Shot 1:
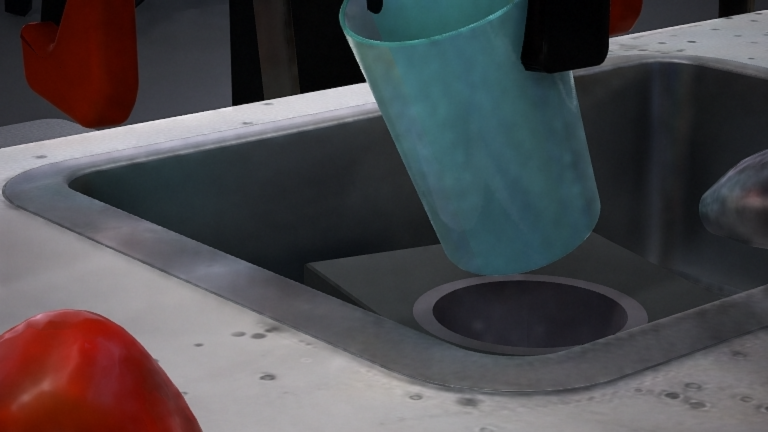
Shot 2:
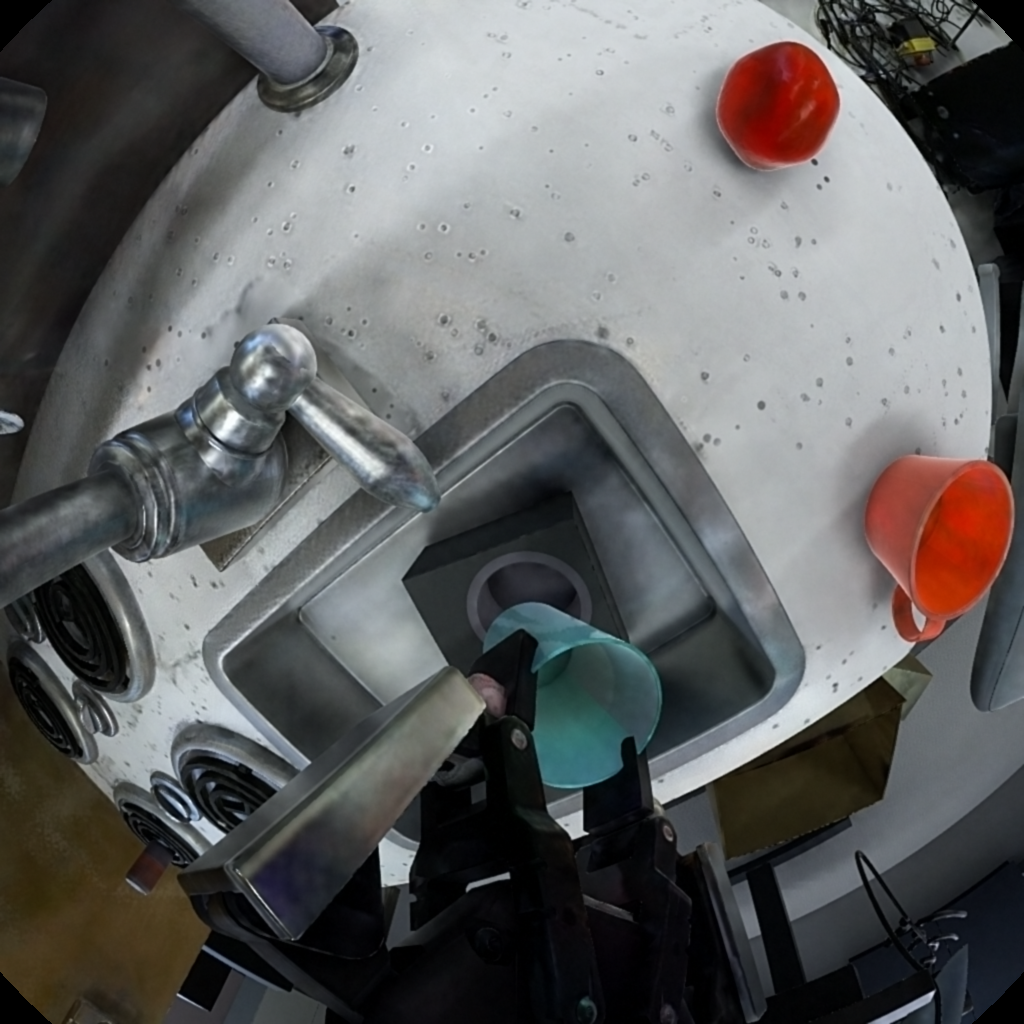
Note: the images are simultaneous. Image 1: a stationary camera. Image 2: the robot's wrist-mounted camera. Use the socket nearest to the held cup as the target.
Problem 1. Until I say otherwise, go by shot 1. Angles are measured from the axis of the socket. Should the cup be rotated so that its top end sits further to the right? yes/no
yes
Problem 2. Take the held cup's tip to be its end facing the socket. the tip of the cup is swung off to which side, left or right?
right
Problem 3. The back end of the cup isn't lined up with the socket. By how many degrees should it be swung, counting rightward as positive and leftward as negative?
+17°
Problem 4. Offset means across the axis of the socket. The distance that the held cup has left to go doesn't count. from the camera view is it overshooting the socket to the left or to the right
to the left
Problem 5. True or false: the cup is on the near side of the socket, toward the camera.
False
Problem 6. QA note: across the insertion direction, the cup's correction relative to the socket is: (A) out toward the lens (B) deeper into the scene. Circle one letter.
A
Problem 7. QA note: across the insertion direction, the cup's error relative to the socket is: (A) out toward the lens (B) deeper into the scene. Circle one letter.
B
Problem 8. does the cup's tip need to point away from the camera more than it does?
no
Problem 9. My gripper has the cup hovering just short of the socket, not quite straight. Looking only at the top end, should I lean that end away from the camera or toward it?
Away from the camera.
